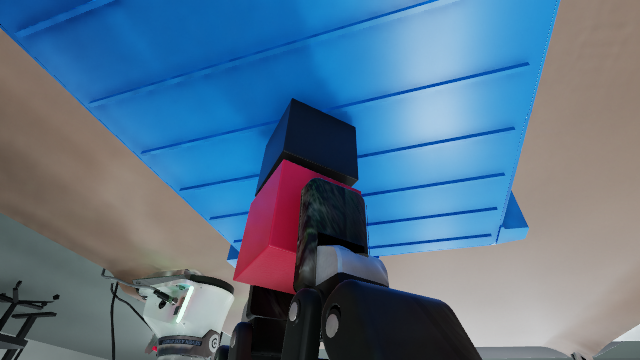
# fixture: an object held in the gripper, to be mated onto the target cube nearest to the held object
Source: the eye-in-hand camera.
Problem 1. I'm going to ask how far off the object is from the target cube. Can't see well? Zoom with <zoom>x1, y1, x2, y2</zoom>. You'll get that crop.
<zoom>230, 80, 440, 290</zoom>
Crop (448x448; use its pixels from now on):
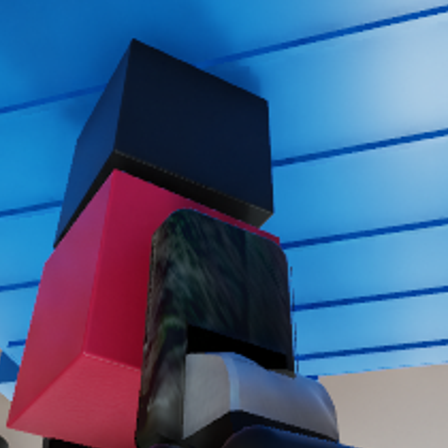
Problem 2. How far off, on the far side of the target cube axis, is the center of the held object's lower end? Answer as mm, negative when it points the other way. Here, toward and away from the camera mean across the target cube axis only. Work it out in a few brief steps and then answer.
Leading end at (157, 250), target cube at (158, 232)
Gap along the axis ≈ 6.6 mm
Pushed straight on, it lands at (159, 224)
Its miss has a component of 7.6 px closer to the camera
Scale that way ≈ 3.0 px/mm
Offset = 7.6 / 3.0 = 2.5 mm
=> -2.5
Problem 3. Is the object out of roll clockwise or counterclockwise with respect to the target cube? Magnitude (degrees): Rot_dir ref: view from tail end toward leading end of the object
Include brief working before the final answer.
Across its leading end, its midline runs from (75, 219) to (231, 278)
Matched to the target cube, that would run from (74, 221) to (232, 276)
So it's rolled about 2° clockwise
=> Clockwise, 2°
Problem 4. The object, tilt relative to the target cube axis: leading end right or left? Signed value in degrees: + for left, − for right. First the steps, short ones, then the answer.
Leading end at (157, 250)
10 mm back along its center line: (152, 292)
If it were straight, that would be at (153, 292)
The difference has a component of 0.6 px left
At about 5.25 px/mm, that's 0.6 / 5.25 = 0.1 mm
Its tail end leans asin(0.1 / 10) = 1° that way, so its leading end points right
=> -1
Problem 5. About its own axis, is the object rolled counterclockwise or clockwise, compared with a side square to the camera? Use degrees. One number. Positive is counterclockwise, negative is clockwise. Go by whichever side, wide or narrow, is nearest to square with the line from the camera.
-24
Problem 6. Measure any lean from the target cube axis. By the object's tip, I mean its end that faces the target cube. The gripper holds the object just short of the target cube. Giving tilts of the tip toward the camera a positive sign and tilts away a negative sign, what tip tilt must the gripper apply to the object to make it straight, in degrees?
-2°
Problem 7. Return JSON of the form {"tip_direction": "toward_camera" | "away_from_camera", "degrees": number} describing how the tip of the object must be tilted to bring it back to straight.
{"tip_direction": "away_from_camera", "degrees": 2}
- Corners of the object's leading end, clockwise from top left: (114, 166), (281, 236), (189, 312), (43, 262)
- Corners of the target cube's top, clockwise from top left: (113, 148), (276, 213), (193, 296), (50, 250)
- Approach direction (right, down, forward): [0.04, -0.76, 0.65]
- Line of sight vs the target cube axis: 52°
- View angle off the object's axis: 55°
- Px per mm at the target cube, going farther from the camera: 3.0
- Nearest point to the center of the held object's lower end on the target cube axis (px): (156, 257)
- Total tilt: 2°
